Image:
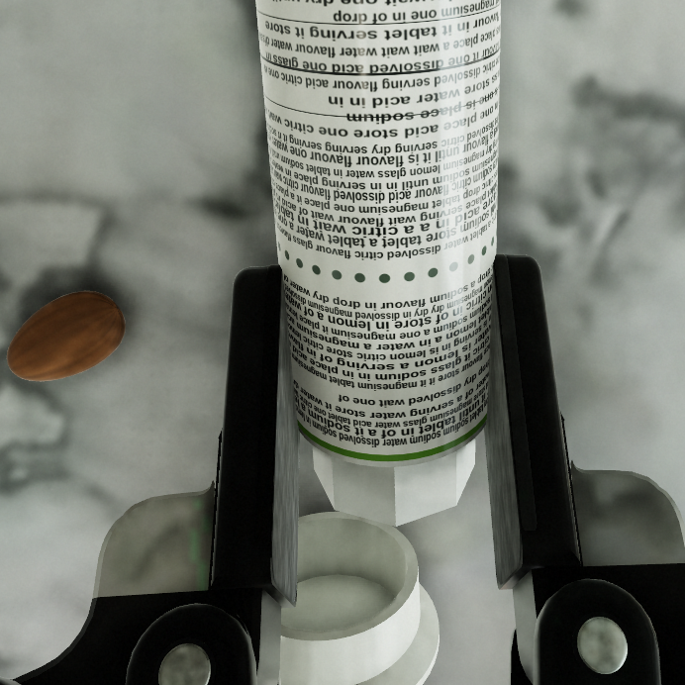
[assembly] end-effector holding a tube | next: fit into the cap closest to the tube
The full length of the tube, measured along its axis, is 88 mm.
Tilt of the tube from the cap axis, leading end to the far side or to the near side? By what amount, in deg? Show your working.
If it were straight, the tube would be seen about 56° from end-on
It's seen about 50° from end-on
Its rear end leans 56 - 50 = 6° to the near side, so its leading end points to the far side
Answer: 6° to the far side
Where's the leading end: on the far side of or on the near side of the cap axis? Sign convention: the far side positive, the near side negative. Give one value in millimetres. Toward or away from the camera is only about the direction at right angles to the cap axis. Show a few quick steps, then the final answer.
Leading end at [394, 466], cap at [327, 569]
Gap along the axis ≈ 20.0 mm
Pushed straight in, it lands at [397, 581]
Its miss has a component of 17.3 px to the near side
Scale that way ≈ 4.55 px/mm
Offset = 17.3 / 4.55 = 3.8 mm
Answer: -3.8
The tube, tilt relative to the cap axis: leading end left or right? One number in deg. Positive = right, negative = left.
+1
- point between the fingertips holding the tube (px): [388, 286]
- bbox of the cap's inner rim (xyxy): [247, 518, 406, 630]
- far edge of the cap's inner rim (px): [328, 517]
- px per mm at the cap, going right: 6.4
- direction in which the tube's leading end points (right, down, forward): [0.02, 0.93, 0.36]
